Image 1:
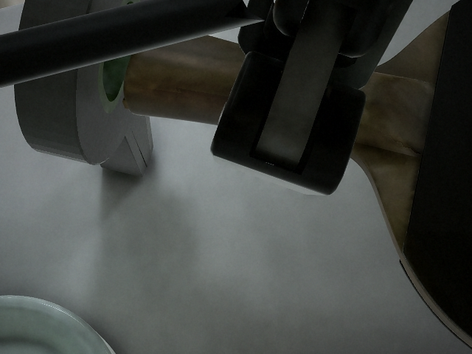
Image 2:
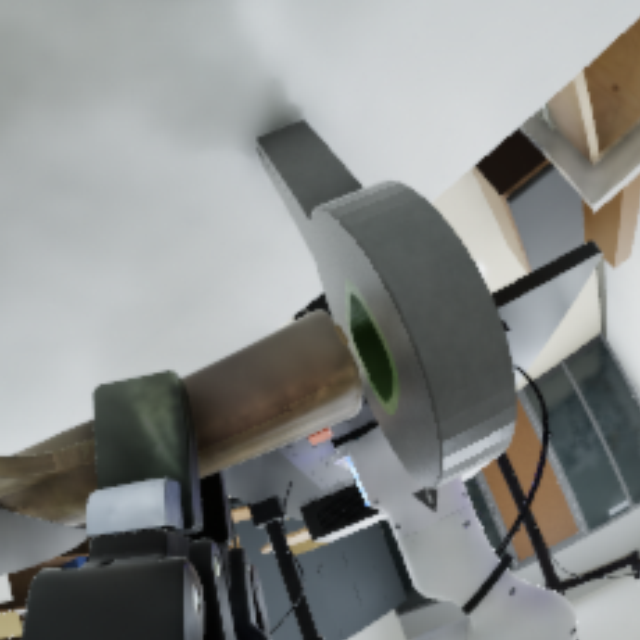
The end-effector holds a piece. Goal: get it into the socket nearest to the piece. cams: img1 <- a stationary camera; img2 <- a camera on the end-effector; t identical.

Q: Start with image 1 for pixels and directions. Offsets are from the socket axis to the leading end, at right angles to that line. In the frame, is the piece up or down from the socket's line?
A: It's down from the line in the frame.
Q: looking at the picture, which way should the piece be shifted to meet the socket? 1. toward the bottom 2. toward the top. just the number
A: 2
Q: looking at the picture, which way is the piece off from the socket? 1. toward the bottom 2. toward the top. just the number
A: 1
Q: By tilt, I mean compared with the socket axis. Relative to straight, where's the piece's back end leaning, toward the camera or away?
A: It's leaning toward the camera.
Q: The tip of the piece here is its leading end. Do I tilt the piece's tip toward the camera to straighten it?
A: Yes.
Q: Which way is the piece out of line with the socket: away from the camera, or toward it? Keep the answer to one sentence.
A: It is out of line toward the camera.
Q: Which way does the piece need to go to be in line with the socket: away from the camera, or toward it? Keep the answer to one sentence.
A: It needs to go away from the camera.
